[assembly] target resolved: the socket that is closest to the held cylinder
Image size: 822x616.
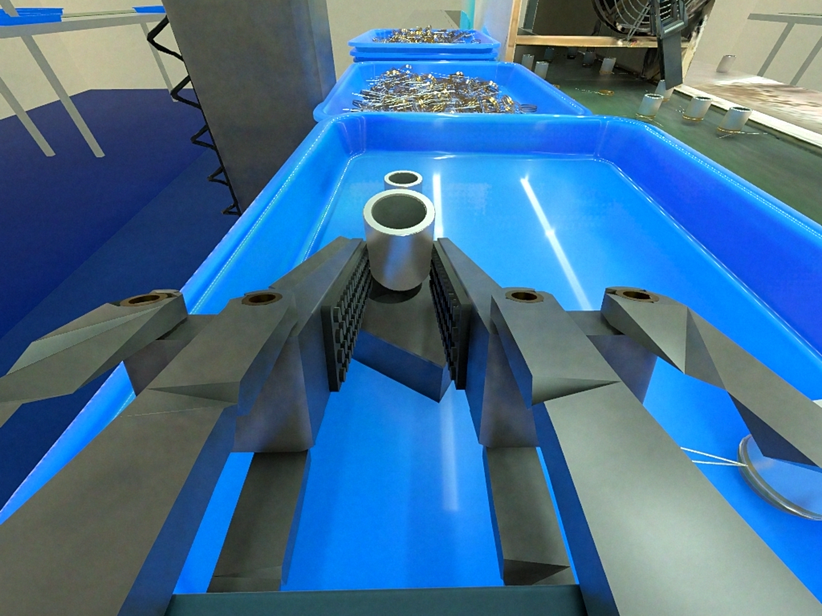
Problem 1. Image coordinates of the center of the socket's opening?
[391, 282]

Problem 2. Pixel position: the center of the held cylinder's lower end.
[400, 271]

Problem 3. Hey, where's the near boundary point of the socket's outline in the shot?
[392, 303]

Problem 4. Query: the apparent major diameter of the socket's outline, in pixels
61 px

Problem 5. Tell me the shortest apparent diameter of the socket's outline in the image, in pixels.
39 px

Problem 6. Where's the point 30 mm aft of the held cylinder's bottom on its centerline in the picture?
[399, 212]

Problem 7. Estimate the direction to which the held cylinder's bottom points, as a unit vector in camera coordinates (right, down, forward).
[-0.01, 0.58, 0.81]

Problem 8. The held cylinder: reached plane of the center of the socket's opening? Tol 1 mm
no

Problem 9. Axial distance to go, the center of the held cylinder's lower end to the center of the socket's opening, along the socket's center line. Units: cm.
1.04 cm

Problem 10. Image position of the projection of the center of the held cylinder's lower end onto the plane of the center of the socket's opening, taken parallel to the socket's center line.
[401, 290]

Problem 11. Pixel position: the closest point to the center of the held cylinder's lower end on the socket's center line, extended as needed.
[390, 264]

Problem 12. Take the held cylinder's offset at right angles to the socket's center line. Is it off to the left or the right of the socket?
right

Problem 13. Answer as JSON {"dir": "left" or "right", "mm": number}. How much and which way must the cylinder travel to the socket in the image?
{"dir": "left", "mm": 4.1}

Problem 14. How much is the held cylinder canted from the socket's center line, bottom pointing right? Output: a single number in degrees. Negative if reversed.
0.3

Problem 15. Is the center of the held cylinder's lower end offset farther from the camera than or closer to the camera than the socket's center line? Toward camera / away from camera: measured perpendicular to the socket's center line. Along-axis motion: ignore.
closer

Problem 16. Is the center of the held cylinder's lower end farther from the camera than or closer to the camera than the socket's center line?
closer

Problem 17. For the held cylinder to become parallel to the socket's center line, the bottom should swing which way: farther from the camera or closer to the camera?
closer

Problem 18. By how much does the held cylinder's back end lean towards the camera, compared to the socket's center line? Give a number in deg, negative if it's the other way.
10.7
